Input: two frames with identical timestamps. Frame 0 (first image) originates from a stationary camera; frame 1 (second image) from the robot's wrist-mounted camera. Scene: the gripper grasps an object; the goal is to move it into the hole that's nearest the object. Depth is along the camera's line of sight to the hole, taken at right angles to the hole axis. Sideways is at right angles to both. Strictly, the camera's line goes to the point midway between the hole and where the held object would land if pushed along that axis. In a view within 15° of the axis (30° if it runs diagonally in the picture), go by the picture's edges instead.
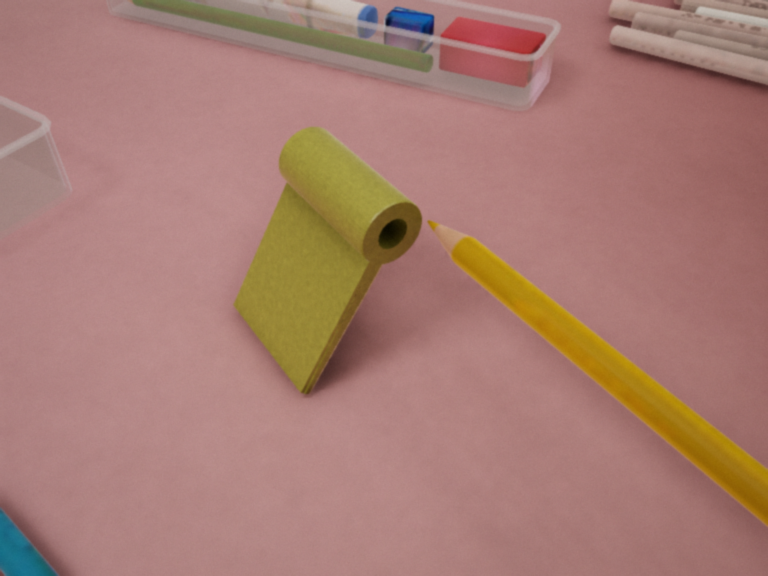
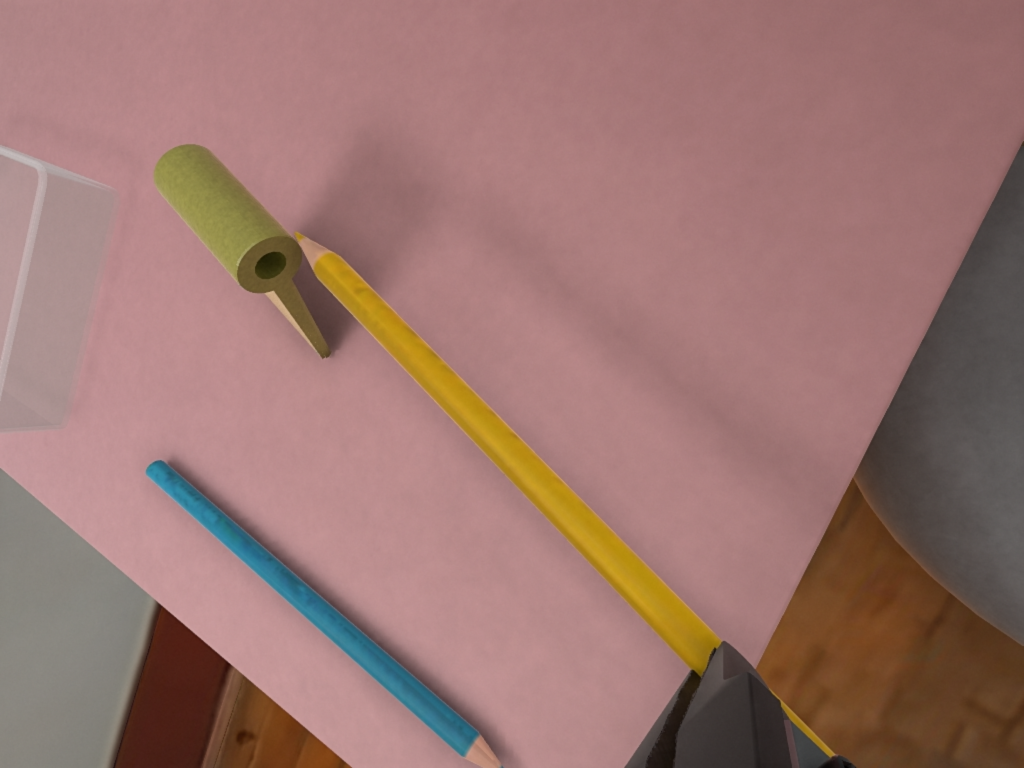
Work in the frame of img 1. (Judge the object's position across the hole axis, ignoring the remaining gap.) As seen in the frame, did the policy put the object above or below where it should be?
Above
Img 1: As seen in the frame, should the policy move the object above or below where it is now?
Below
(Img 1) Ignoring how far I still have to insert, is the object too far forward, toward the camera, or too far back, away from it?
It's too far back.
